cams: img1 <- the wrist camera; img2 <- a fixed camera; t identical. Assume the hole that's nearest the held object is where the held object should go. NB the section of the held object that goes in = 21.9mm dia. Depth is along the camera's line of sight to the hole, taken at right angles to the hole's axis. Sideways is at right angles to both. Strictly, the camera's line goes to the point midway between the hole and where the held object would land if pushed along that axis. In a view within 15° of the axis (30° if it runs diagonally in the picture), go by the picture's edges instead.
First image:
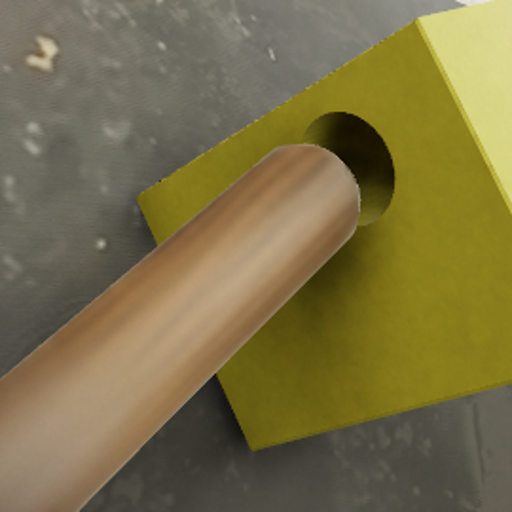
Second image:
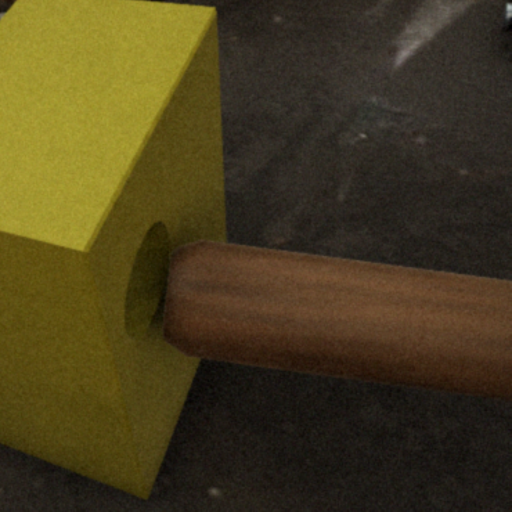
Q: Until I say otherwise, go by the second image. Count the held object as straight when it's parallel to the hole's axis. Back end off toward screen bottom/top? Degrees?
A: Toward screen top, 7°

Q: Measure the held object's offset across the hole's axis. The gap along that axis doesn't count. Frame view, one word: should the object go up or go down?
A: up

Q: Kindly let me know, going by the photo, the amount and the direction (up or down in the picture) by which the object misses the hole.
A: Down, 1.5 mm

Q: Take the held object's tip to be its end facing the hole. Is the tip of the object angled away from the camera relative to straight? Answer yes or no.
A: no

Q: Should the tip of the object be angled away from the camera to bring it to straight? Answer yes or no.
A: yes

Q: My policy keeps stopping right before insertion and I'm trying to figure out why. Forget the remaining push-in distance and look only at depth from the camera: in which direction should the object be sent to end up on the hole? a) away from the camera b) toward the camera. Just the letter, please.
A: b
